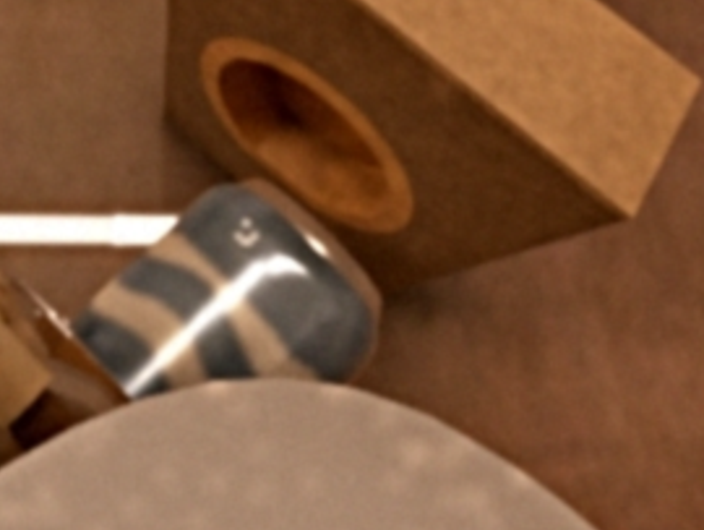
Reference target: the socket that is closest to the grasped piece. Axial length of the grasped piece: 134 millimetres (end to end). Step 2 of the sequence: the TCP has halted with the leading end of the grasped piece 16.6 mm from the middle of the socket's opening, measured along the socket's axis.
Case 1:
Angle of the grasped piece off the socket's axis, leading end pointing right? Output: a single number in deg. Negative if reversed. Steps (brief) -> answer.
Leading end at (315, 241)
30 mm back along its center line: (223, 338)
If it were straight, that would be at (232, 346)
The difference has a component of 10.7 px left
At about 4.61 px/mm, that's 10.7 / 4.61 = 2.3 mm
Its rear end leans asin(2.3 / 30) = 4° that way, so its leading end points right
So: 4
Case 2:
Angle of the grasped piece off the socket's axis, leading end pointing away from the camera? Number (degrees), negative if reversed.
-9
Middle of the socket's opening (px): (298, 142)
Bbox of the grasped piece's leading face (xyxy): [251, 175, 384, 307]
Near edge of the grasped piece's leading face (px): (329, 232)
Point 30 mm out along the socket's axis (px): (219, 231)
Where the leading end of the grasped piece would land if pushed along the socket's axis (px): (354, 190)
